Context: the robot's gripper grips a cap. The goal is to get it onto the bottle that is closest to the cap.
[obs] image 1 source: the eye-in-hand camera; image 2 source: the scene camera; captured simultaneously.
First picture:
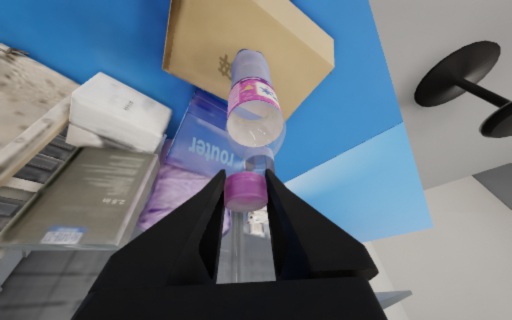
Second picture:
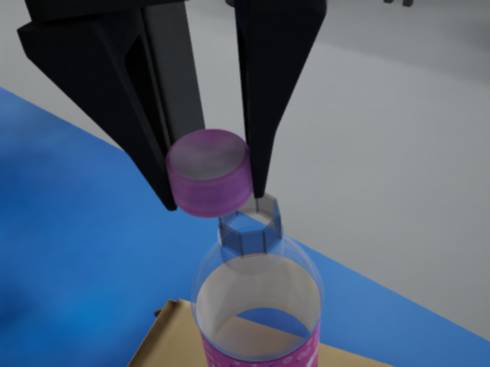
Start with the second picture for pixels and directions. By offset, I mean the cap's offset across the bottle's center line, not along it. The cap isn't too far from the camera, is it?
Yes, it is.
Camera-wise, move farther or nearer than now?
Nearer
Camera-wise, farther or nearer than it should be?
Farther
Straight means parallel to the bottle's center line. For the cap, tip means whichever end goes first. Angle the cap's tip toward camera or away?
toward
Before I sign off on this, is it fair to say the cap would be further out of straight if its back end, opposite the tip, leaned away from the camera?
No
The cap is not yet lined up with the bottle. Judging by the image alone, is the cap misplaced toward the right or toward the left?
Toward the left
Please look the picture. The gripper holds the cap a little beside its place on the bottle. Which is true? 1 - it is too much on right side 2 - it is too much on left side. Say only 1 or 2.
2
